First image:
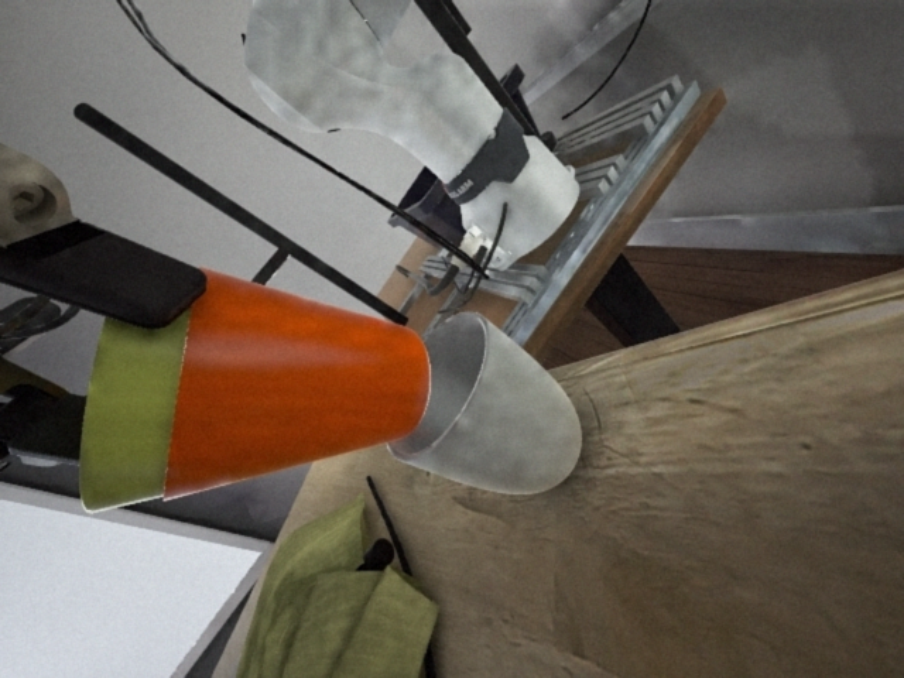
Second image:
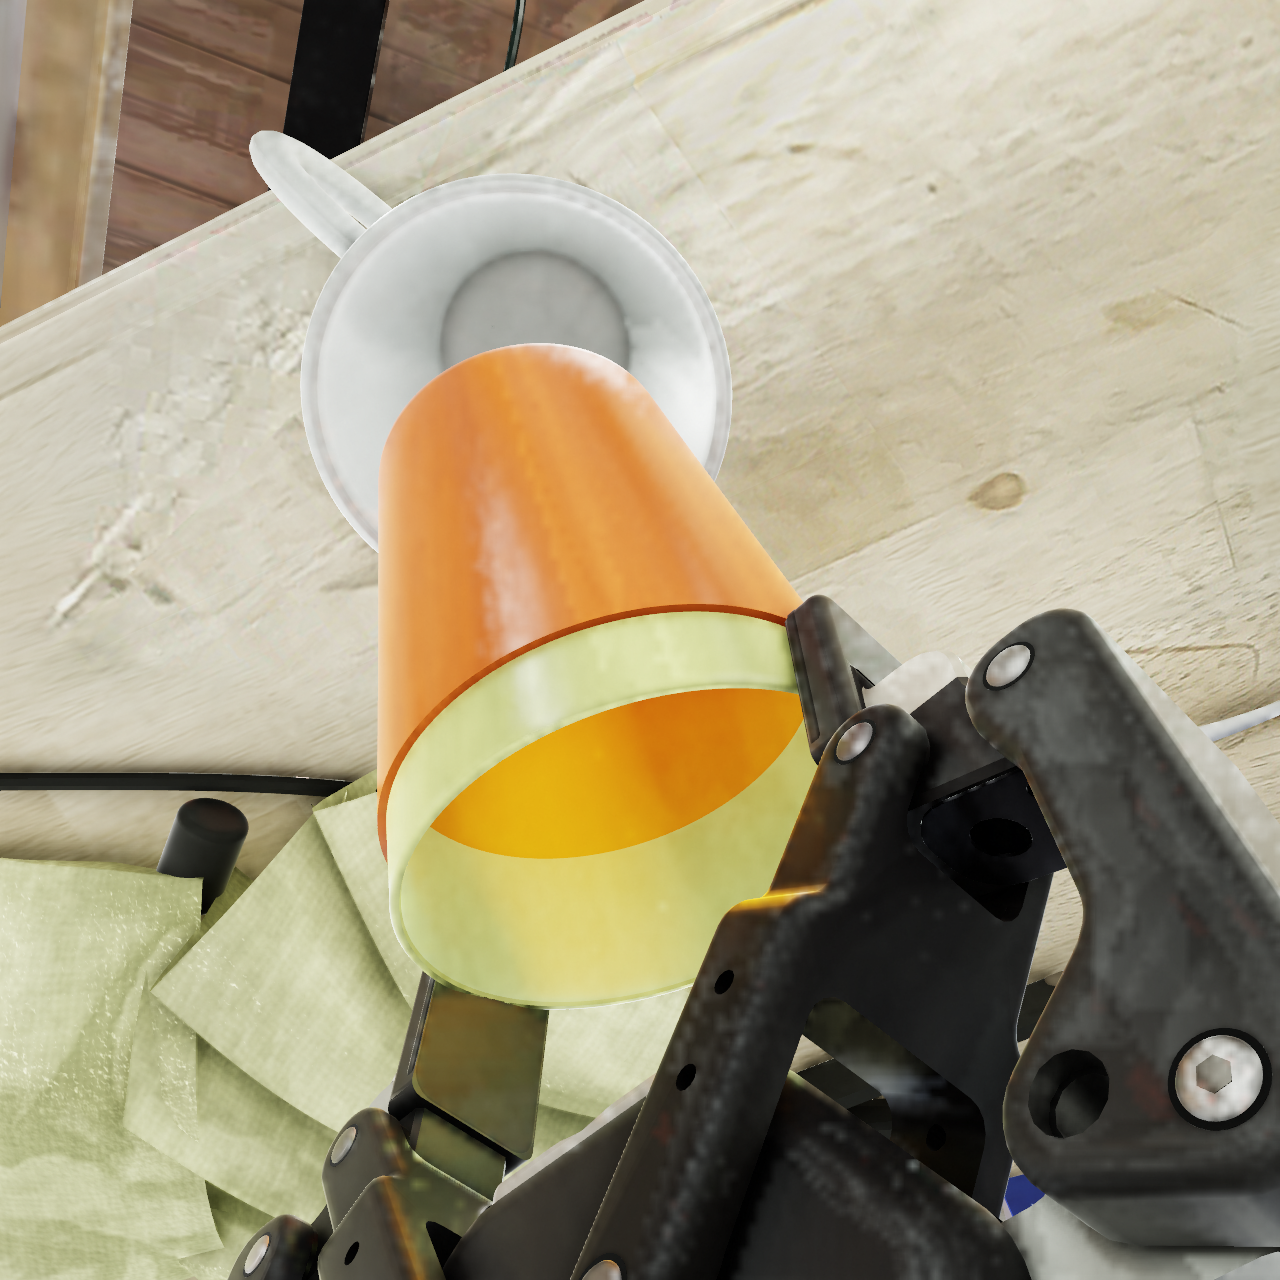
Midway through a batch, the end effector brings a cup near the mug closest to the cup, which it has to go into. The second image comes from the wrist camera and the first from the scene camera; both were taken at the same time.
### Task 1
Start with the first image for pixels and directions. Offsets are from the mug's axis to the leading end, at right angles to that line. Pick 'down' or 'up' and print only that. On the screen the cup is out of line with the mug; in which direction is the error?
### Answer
down
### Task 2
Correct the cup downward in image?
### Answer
No
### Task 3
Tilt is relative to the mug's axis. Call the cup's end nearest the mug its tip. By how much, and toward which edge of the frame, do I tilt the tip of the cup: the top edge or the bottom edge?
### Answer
23° toward the bottom edge
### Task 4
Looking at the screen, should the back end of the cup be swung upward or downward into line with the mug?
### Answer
upward
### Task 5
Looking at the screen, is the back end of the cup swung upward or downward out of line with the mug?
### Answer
downward
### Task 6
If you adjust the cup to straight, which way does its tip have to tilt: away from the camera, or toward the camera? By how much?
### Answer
Toward the camera, 14 degrees
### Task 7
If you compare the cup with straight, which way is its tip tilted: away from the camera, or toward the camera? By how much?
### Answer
Away from the camera, 14 degrees
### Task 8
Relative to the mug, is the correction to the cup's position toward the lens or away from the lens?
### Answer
Away from the lens
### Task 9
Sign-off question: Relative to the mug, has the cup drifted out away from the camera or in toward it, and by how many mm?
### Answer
In toward the camera, 2.2 mm
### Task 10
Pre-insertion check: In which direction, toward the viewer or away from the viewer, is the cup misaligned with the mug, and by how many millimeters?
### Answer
Toward the viewer, 2.2 mm
